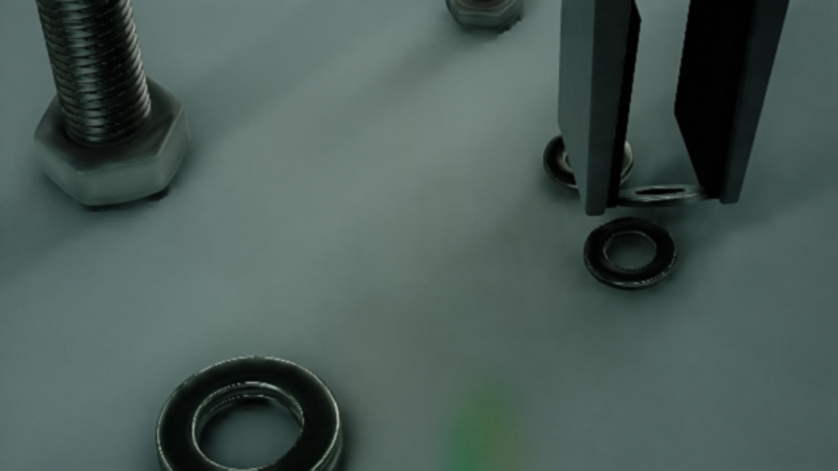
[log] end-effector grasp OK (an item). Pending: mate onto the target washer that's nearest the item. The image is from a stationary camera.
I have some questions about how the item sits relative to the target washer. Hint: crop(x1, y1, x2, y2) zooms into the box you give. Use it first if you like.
crop(540, 60, 780, 300)
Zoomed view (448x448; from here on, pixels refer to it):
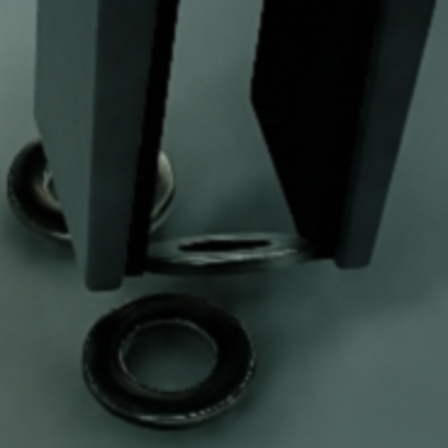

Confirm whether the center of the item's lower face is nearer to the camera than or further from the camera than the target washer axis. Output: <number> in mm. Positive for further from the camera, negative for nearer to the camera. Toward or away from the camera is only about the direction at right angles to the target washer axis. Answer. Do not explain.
5.6

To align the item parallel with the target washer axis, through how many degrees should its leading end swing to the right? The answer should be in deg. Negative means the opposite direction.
-5

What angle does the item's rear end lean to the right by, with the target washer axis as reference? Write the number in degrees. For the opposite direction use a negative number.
-5

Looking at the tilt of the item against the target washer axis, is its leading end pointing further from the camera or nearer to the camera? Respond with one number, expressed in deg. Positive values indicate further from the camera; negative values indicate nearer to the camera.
-38
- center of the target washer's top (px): (169, 354)
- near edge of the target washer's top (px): (167, 420)
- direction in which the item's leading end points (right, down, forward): [0.07, 0.99, 0.14]
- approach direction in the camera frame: [0.05, 0.68, 0.73]
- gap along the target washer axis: 9.2 mm
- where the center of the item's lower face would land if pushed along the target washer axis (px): (223, 319)
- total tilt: 38°
